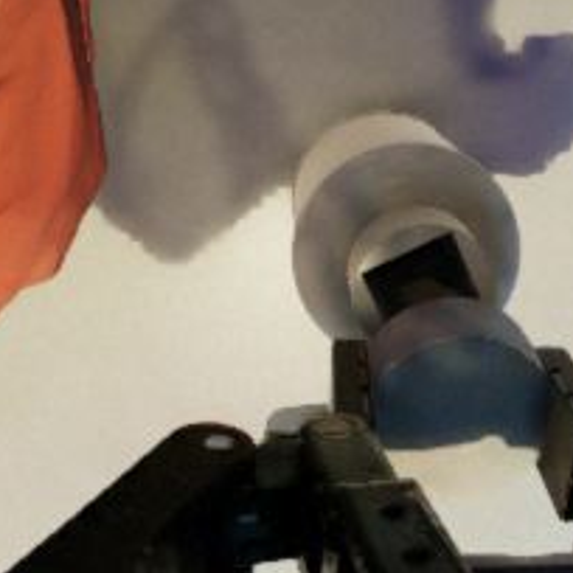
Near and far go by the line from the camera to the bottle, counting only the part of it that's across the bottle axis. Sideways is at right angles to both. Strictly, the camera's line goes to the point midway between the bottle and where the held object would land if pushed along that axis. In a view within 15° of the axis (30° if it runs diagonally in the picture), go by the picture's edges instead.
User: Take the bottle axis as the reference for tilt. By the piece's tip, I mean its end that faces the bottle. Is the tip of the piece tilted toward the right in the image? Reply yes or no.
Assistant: yes
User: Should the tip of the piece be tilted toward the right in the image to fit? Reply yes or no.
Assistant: no
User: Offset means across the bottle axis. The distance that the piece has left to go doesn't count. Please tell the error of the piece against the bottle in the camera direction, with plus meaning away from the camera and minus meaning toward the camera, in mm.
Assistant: +18.2 mm
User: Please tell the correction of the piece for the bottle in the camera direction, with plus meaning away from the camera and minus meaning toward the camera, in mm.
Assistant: -18.2 mm
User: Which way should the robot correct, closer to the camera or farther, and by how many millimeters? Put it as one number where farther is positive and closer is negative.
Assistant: -18.2 mm
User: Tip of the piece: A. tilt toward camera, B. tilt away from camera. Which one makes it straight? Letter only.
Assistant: B
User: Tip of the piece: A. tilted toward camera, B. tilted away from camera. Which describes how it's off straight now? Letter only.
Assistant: A
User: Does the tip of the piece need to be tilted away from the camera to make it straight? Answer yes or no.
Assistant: yes
